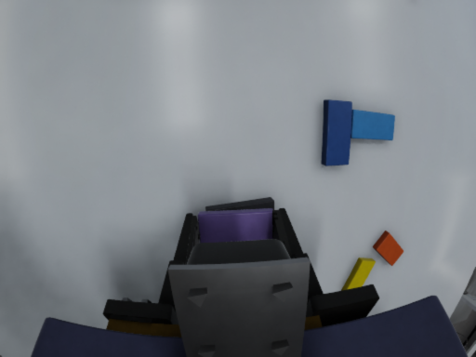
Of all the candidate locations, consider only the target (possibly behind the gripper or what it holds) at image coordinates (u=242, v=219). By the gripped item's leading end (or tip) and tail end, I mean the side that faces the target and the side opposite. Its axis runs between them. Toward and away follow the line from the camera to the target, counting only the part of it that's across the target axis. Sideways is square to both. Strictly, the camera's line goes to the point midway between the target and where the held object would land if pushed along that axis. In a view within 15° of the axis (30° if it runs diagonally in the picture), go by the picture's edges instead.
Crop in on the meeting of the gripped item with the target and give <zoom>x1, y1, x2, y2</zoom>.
<zoom>160, 130, 300, 270</zoom>
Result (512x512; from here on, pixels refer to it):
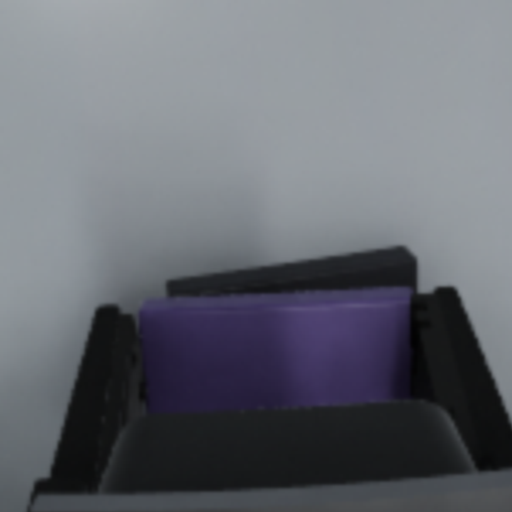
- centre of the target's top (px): [300, 328]
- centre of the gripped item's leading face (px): [279, 349]
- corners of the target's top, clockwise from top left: [165, 293], [419, 255], [421, 358], [180, 399]
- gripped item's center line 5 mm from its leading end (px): [280, 361]
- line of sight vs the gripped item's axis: 22°
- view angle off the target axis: 29°
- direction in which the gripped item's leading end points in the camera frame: [-0.03, -0.19, 0.98]
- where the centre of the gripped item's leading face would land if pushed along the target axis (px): [270, 330]
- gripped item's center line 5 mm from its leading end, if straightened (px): [285, 363]
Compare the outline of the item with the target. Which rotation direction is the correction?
Counterclockwise
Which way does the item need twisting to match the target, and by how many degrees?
Counterclockwise, 3°
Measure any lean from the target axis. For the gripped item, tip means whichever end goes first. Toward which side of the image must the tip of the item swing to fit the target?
Left
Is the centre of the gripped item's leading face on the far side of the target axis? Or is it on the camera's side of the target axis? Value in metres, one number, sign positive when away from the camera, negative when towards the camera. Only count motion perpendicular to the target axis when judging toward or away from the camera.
-0.002
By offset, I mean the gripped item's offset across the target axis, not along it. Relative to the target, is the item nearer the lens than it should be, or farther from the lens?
Nearer
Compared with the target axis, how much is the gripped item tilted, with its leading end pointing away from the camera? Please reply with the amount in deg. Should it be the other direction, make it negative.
9
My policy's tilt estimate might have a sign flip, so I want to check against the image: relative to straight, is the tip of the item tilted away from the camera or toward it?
The tip is tilted away from the camera.
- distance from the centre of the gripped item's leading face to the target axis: 0.005 m
